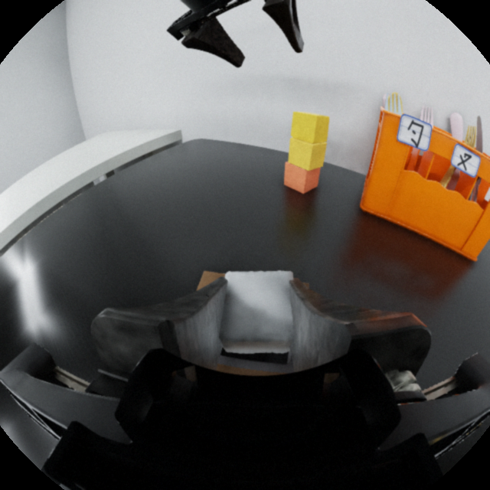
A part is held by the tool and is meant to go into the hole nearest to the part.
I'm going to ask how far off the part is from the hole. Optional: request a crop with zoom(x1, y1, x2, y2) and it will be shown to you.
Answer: zoom(190, 270, 330, 410)
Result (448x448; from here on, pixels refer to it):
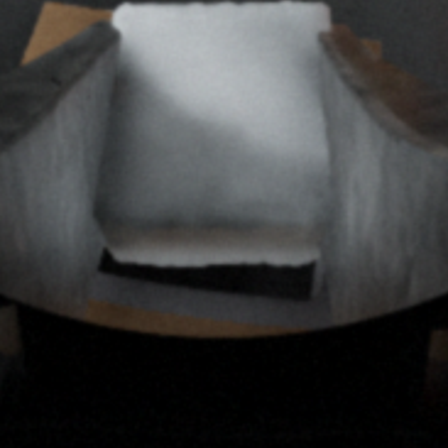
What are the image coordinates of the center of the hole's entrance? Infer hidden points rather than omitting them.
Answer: (216, 179)
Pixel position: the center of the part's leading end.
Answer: (215, 169)
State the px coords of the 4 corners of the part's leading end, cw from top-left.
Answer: (122, 78), (312, 79), (321, 267), (105, 264)
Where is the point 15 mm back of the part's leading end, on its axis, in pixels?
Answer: (215, 137)
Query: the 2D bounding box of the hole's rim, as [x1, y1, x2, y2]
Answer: [75, 69, 337, 304]
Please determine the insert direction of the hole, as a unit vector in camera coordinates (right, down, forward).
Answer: [0.03, 0.72, 0.69]
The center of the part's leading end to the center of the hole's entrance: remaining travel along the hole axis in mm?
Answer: 2 mm
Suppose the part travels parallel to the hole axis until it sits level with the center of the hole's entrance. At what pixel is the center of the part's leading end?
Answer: (215, 174)
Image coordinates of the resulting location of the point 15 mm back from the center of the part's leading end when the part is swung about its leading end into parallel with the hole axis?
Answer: (217, 127)
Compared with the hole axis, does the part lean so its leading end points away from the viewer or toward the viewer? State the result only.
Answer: away
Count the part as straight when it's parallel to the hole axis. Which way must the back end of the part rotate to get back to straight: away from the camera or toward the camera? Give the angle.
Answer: Away from the camera, 6°
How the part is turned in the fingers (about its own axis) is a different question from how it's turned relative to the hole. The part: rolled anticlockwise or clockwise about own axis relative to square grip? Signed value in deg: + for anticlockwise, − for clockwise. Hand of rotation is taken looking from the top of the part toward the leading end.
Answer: 0
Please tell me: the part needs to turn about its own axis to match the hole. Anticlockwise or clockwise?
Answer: clockwise
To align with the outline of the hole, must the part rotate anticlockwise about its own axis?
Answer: no
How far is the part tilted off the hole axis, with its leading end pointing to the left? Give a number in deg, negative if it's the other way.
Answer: -1
